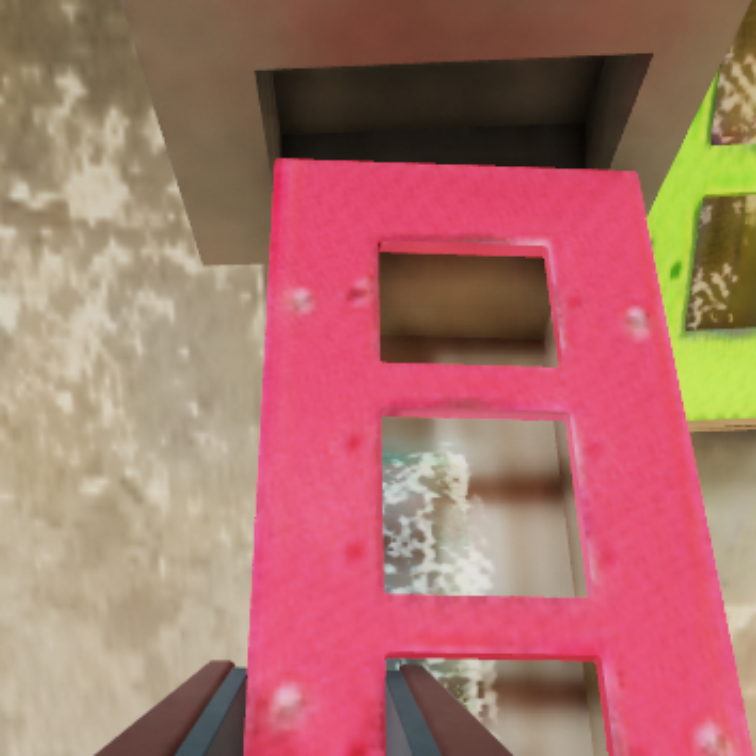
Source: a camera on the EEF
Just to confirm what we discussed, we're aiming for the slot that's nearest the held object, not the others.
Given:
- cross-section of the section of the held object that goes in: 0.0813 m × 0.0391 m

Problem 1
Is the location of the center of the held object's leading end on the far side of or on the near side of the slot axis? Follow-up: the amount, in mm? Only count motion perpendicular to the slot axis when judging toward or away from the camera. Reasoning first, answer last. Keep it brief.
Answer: Leading end at (442, 258), slot at (441, 158)
Gap along the axis ≈ 17.7 mm
Pushed straight in, it lands at (441, 190)
Its miss has a component of 31.9 px to the far side
Scale that way ≈ 3.86 px/mm
Offset = 31.9 / 3.86 = 8.3 mm
So: far side, 8.3 mm
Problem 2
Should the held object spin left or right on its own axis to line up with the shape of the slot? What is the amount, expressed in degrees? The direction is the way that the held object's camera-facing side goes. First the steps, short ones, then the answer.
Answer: Across its leading end, its midline runs from (281, 253) to (602, 263)
Matched to the slot, that would run from (282, 263) to (605, 253)
So it's rolled about 3° right
So: left, 3°
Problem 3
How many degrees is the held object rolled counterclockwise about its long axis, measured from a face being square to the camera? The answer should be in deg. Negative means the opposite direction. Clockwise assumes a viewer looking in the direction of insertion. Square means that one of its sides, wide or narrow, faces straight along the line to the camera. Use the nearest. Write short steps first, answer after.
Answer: Across its leading end, its midline runs from (281, 253) to (602, 263)
Square to the camera, that would run from (287, 291) to (613, 222)
So it's rolled about 13° clockwise
So: -13
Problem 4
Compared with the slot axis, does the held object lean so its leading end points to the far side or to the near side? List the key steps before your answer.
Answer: If it were straight, the held object would be seen about 50° from end-on
It's seen about 34° from end-on
Its tail end leans 50 - 34 = 16° to the near side, so its leading end points to the far side
So: far side
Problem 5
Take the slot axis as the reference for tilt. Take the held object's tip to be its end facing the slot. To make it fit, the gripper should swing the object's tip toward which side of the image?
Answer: Right
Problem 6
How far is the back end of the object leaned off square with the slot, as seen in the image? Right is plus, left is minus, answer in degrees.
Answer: 2°
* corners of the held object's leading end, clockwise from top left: (275, 158), (637, 171), (573, 337), (285, 328)
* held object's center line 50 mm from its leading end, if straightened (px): (444, 453)
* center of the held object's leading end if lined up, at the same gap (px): (441, 230)
